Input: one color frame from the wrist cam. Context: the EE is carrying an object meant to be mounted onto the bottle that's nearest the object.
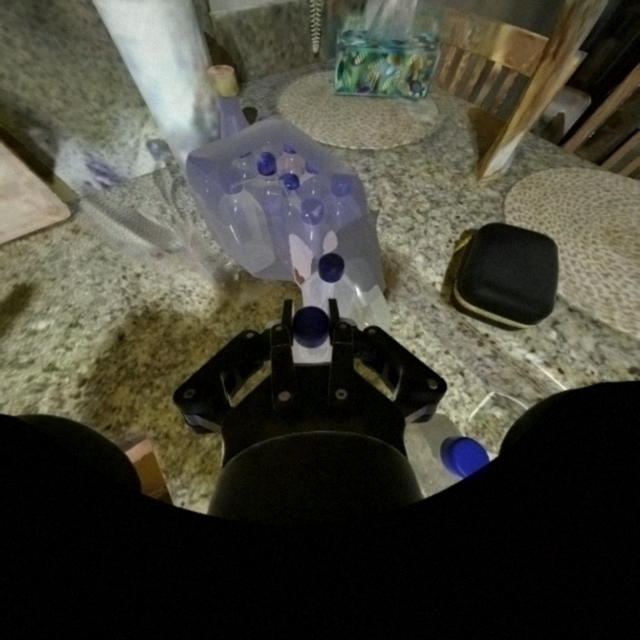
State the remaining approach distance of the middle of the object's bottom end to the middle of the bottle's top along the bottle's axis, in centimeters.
Hard to tell from this far: probably 1.6 to 3.8 cm. A closer look would settle it.
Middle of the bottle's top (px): (313, 341)
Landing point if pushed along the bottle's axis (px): (311, 341)
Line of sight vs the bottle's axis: 20 deg
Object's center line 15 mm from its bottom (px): (310, 323)

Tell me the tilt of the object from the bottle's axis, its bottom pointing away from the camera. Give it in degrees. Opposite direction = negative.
-4
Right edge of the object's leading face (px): (329, 331)
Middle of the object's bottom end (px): (311, 331)
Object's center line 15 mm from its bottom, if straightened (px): (310, 324)
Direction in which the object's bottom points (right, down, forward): [-0.01, 0.50, 0.87]
